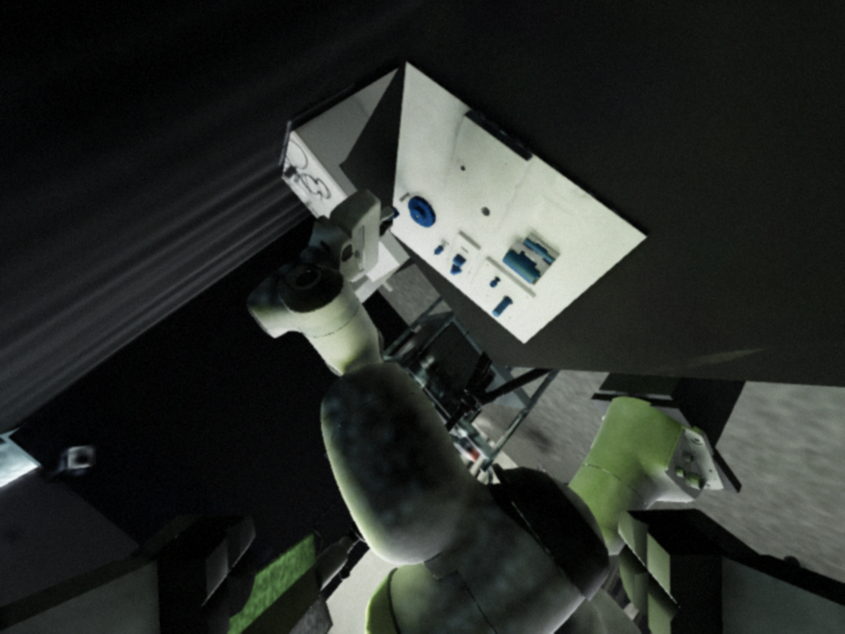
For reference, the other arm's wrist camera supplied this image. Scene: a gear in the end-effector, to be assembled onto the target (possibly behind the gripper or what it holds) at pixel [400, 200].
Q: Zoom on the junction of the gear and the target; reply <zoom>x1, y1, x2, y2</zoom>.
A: <zoom>350, 150, 470, 270</zoom>
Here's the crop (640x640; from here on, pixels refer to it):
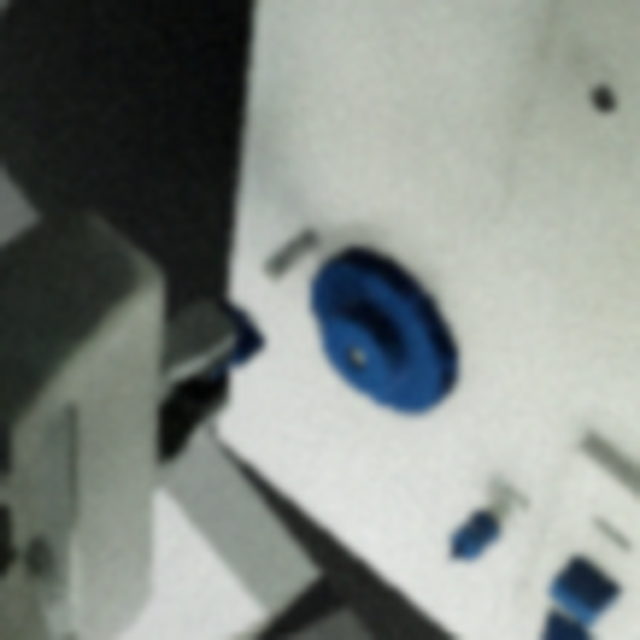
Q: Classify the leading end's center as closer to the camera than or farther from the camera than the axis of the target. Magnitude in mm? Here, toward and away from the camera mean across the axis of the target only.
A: Unclear from this view: somewhere between 4 mm closer and 13 mm farther. A closer look or another angle would help.
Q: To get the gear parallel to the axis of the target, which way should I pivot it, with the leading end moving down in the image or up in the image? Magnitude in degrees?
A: down, 0.4°
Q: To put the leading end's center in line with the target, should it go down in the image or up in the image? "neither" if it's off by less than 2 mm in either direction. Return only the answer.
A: up
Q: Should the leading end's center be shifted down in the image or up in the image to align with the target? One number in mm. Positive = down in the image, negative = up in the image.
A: -8
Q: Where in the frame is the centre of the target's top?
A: (270, 271)
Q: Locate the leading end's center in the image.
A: (241, 326)
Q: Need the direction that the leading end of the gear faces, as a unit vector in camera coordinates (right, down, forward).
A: [0.65, -0.66, 0.37]
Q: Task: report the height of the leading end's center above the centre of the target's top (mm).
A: 20 mm
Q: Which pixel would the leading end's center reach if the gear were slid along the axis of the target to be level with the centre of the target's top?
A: (279, 295)
